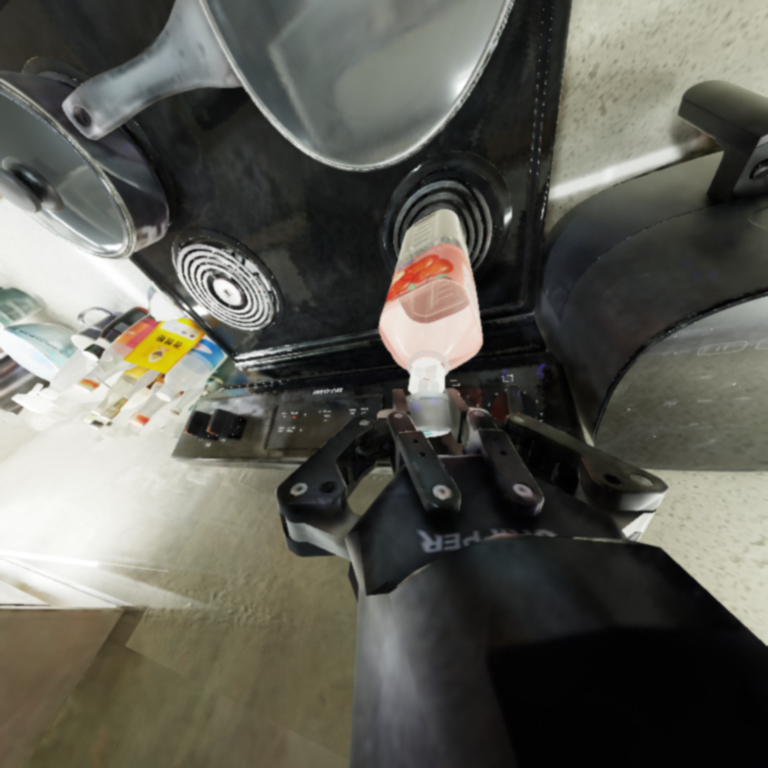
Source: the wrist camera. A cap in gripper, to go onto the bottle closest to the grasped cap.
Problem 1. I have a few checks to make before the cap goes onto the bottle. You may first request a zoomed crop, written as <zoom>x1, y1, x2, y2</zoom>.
<zoom>380, 350, 480, 450</zoom>
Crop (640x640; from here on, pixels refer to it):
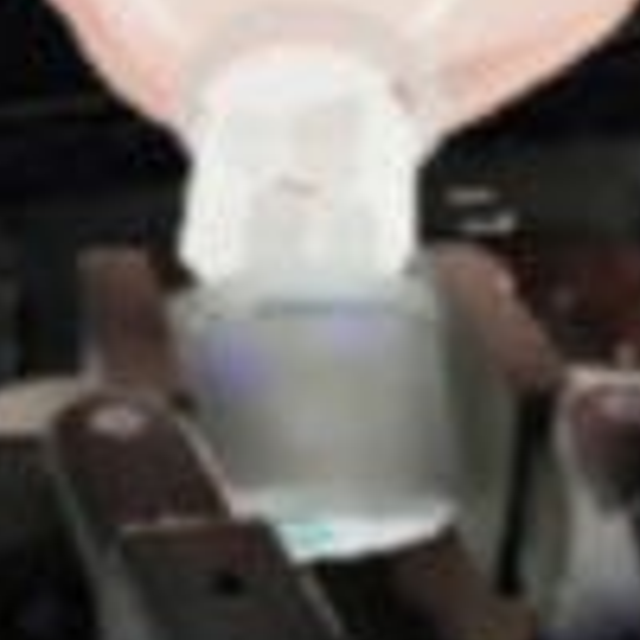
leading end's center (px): (287, 318)
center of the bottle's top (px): (293, 251)
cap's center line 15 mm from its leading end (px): (302, 451)
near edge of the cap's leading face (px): (298, 260)
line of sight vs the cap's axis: 68.9°
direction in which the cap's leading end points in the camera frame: [-0.03, -0.90, 0.43]
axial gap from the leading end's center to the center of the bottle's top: 9.4 mm
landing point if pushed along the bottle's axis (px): (291, 252)
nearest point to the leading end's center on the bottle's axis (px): (289, 317)
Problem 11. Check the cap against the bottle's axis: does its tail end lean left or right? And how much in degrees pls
right, 9.4°
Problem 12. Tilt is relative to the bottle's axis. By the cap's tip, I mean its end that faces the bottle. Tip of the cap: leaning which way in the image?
Left
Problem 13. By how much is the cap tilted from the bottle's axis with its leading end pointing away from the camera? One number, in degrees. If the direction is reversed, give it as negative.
-16.4
